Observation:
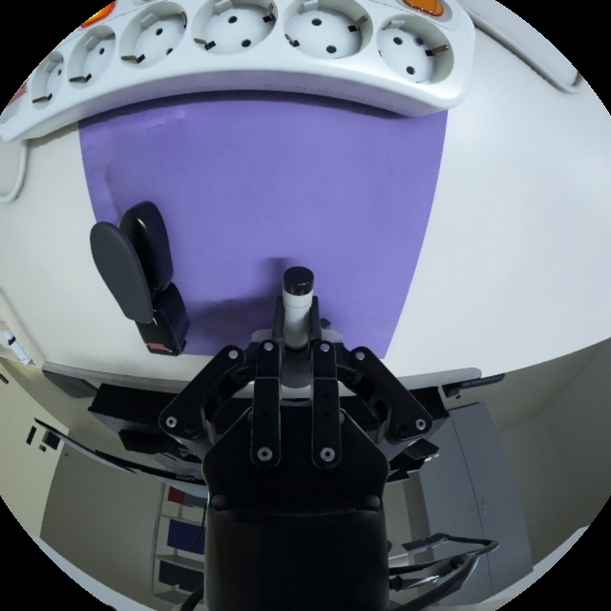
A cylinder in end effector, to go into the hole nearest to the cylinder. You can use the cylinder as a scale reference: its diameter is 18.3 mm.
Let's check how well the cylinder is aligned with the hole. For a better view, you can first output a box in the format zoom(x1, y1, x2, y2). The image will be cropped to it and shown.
zoom(190, 260, 330, 400)
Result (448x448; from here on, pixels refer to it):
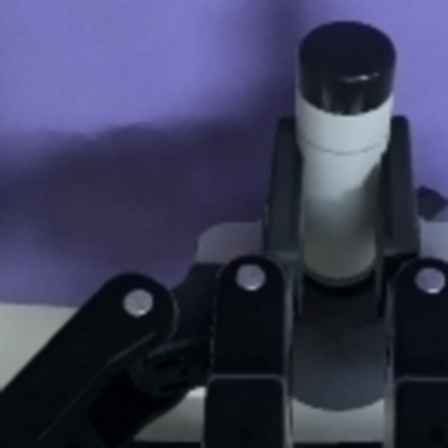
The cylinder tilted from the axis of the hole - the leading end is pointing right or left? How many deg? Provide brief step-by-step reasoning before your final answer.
Leading end at (337, 255)
50 mm back along its center line: (345, 88)
If it were straight, that would be at (342, 75)
The difference has a component of 3.0 px right
At about 5.28 px/mm, that's 3.0 / 5.28 = 0.6 mm
Its back end leans asin(0.6 / 50) = 1° that way, so its leading end points left
Answer: 1 degree left
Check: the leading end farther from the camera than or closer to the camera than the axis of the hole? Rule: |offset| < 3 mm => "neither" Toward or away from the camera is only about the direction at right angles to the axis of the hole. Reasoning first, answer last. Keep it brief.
Leading end at (337, 255), hole at (340, 265)
Gap along the axis ≈ 5.8 mm
Pushed straight in, it lands at (336, 272)
Its miss has a component of 6.9 px closer to the camera
Scale that way ≈ 3.1 px/mm
Offset = 6.9 / 3.1 = 2.2 mm
Answer: neither
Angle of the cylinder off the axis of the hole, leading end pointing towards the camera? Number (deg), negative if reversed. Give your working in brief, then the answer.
If it were straight, the cylinder would be seen about 43° from end-on
It's seen about 38° from end-on
Its back end leans 43 - 38 = 5° closer to the camera, so its leading end points farther from the camera
Answer: -5
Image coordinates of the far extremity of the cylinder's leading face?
(338, 225)
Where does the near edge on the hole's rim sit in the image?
(339, 297)
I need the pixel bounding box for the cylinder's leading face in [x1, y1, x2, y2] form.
[297, 225, 376, 287]
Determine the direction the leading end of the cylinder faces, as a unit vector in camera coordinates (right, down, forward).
[-0.06, 0.72, 0.69]
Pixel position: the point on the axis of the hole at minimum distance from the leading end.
(340, 248)
